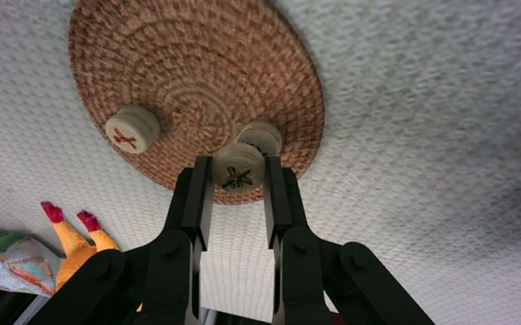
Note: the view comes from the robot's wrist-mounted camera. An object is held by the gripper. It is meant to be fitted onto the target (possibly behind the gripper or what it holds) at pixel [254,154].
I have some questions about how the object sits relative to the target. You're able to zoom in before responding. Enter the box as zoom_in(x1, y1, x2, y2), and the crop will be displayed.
zoom_in(180, 90, 310, 220)
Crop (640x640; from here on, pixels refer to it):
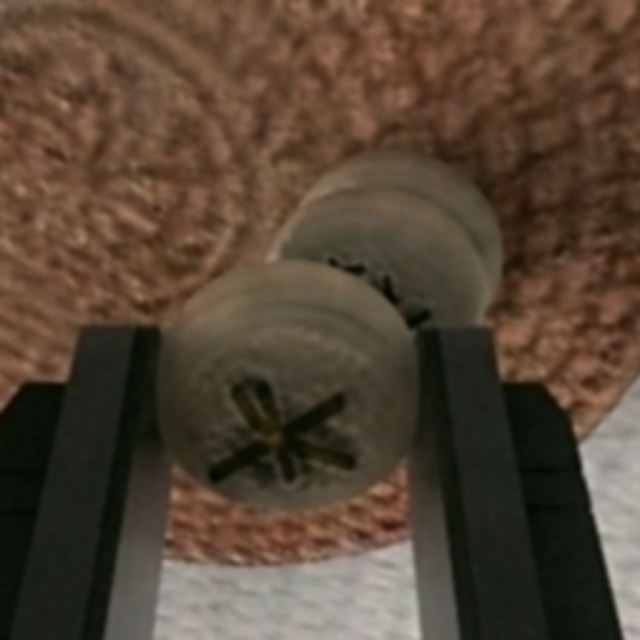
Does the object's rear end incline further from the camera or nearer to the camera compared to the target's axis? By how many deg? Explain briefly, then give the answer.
If it were straight, the object would be seen about 44° from end-on
It's seen about 32° from end-on
Its rear end leans 44 - 32 = 12° nearer to the camera, so its leading end points further from the camera
Final answer: 12 deg nearer
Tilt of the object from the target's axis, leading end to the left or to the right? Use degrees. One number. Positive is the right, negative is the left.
-10
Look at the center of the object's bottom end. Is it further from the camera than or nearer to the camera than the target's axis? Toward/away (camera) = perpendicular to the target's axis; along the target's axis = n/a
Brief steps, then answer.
Leading end at x=290, y=366, target at x=366, y=318
Gap along the axis ≈ 14.2 mm
Pushed straight on, it lands at x=321, y=284
Its miss has a component of 18.0 px nearer to the camera
Scale that way ≈ 6.75 px/mm
Offset = 18.0 / 6.75 = 2.7 mm
Final answer: Nearer
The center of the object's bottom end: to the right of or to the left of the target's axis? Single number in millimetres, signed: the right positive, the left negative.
-6.0
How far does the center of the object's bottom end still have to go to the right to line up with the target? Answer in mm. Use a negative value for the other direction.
6.0
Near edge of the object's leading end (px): x=320, y=257
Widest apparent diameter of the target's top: 222 px
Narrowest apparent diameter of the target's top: 167 px
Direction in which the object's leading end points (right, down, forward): [-0.07, -0.52, 0.85]
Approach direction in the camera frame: [0.17, -0.65, 0.74]
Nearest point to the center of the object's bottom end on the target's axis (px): x=340, y=402
